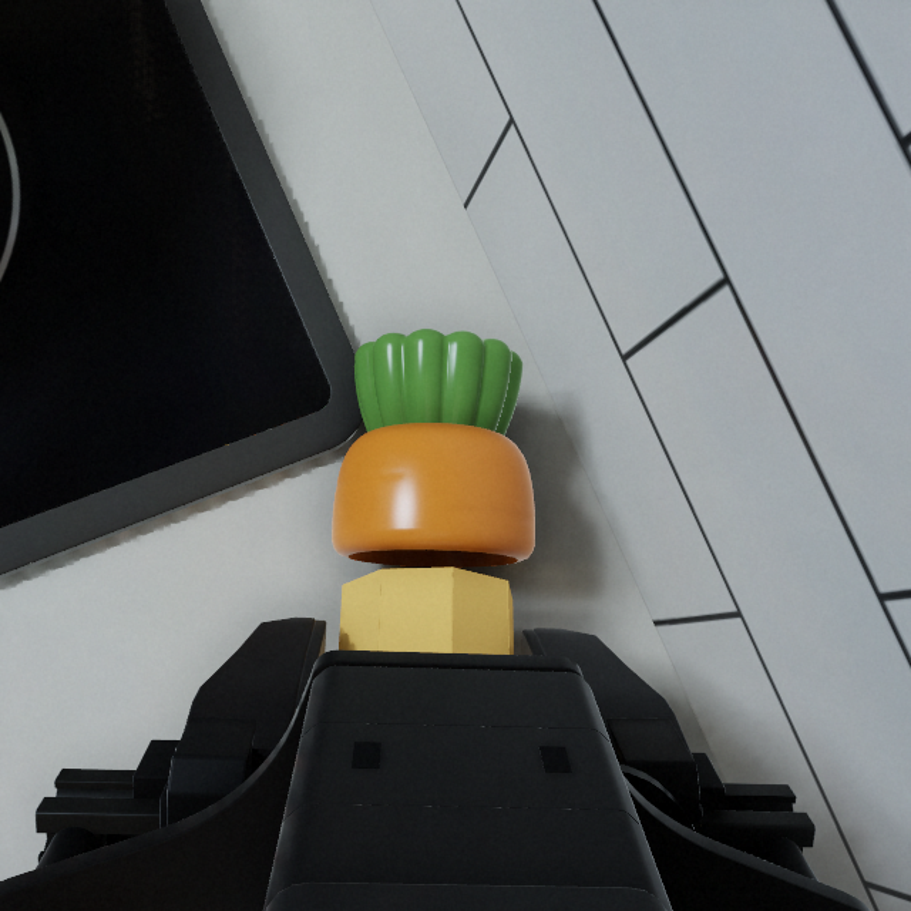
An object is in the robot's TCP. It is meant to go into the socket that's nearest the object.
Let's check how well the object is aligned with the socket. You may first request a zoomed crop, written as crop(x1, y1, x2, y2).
crop(250, 450, 540, 740)
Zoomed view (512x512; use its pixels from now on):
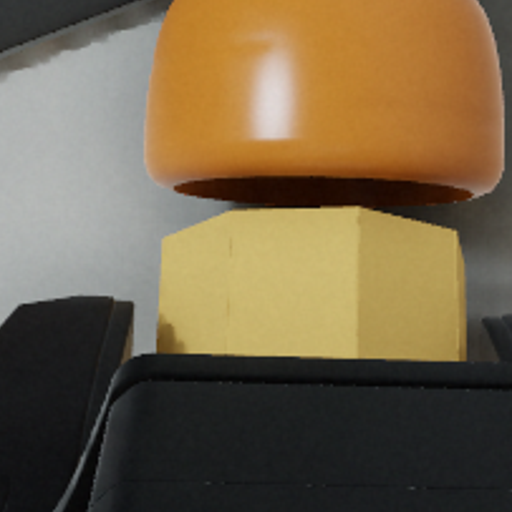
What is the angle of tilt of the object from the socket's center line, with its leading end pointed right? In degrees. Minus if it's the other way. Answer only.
0
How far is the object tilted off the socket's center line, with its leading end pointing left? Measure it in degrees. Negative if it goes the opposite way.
0
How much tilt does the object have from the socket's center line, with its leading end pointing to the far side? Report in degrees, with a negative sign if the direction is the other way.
+12
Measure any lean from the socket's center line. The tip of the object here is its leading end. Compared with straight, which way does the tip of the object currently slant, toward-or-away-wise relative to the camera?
Away from the camera
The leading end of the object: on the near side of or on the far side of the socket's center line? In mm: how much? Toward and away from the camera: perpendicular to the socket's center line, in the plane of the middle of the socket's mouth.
Unclear from this view: probably between 9.0 mm to the near side and 3.0 mm to the far side. A closer look or another angle would help.
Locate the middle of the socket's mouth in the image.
(323, 192)
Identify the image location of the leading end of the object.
(317, 250)
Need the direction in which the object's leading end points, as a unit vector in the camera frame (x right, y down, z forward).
[0.01, -0.92, 0.40]
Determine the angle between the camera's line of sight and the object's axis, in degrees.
74°
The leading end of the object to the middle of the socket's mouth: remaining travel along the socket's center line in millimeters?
5.9 mm
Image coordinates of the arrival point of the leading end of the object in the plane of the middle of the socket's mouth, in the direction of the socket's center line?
(318, 192)
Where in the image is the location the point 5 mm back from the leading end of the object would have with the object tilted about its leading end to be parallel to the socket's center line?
(315, 300)
